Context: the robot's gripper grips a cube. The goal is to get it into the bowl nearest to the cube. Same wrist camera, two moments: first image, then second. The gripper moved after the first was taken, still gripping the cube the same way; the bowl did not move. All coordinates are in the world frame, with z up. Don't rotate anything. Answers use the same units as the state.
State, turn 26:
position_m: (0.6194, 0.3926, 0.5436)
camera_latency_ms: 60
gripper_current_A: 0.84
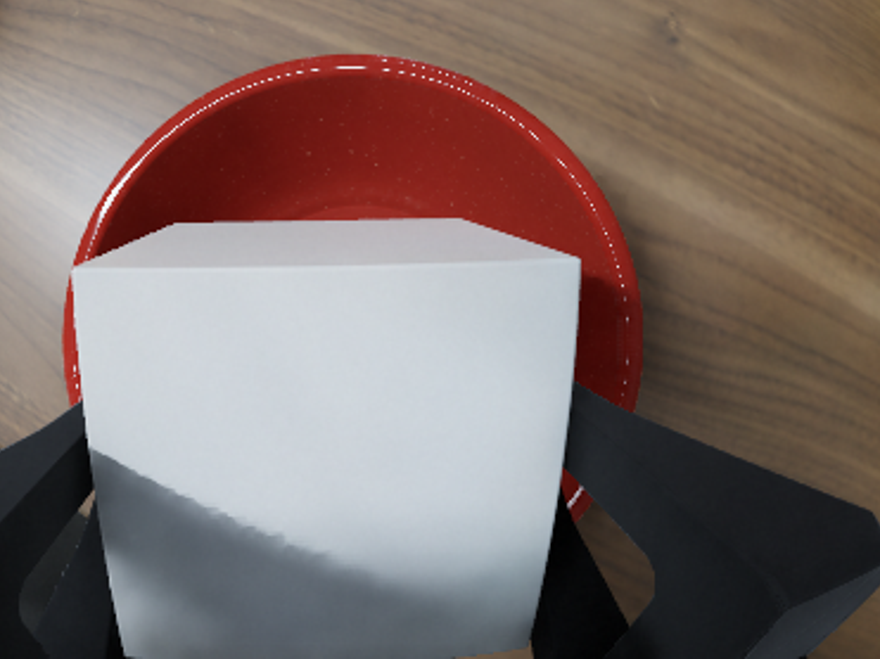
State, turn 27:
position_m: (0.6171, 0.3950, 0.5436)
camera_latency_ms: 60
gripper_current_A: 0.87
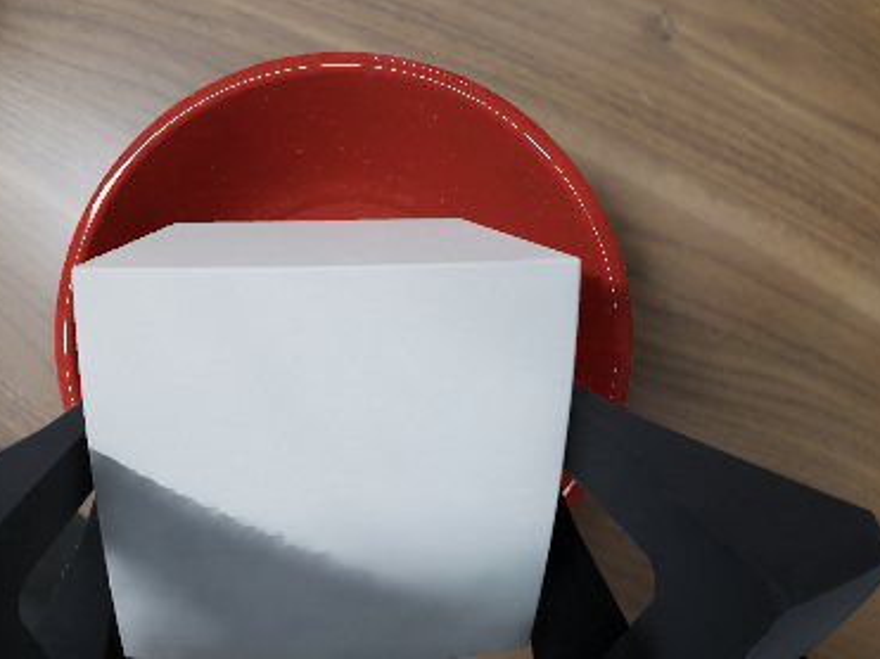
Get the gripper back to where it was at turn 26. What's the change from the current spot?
(0.0023, -0.0024, 0.0000)
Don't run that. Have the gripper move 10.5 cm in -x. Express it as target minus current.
(-0.1050, 0.0000, 0.0000)
